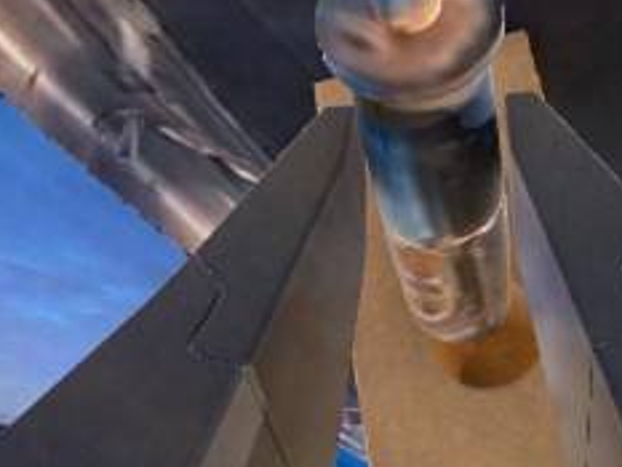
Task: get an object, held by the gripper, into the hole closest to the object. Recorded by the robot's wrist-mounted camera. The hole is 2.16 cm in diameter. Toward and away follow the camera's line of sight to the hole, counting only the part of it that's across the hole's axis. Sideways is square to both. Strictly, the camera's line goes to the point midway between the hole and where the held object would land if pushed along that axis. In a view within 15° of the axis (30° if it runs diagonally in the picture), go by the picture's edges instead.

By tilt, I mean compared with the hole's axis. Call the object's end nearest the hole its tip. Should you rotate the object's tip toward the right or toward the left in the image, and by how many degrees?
Toward the right, 6°

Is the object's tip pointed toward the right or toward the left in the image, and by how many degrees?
Toward the left, 6°
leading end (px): (460, 298)
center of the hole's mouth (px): (487, 332)
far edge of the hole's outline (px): (464, 283)
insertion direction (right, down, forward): [0.18, 0.54, 0.82]
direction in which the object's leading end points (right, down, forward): [0.08, 0.56, 0.83]
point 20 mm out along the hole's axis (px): (470, 295)
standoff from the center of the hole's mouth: 19 mm
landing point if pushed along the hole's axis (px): (477, 333)
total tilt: 6°
